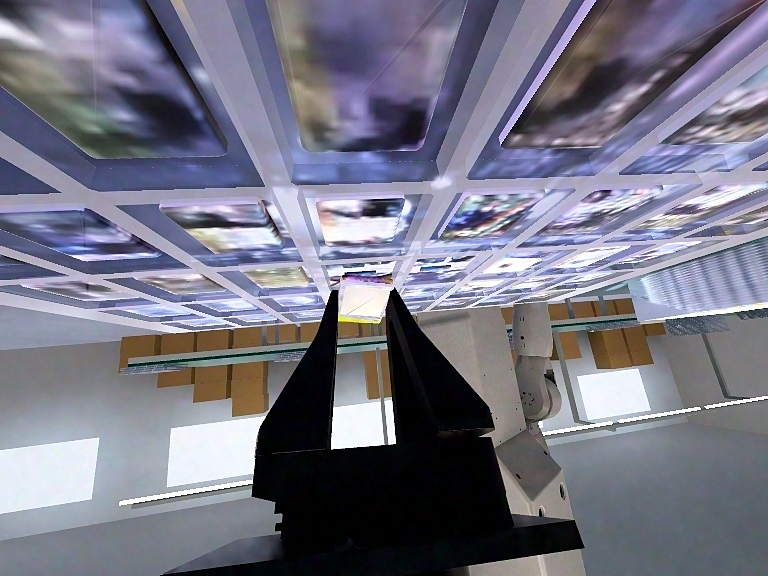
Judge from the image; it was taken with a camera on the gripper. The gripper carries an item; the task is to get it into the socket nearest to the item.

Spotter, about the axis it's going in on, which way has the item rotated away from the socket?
Clockwise

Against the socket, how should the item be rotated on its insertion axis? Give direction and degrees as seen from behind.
Anticlockwise 12°

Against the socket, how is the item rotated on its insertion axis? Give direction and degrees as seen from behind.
Clockwise 12°

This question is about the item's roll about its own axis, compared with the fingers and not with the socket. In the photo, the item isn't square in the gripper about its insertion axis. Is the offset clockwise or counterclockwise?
Clockwise

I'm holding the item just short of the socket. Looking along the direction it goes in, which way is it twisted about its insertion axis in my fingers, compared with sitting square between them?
Clockwise

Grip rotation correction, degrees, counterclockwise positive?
+7°

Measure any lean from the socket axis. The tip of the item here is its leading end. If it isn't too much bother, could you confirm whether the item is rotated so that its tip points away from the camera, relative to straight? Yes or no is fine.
Yes

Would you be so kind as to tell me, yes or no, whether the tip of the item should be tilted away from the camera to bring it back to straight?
No

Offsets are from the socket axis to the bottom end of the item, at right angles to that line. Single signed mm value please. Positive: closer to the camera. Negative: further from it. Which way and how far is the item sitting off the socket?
-6.8

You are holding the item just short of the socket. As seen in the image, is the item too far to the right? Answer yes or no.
No
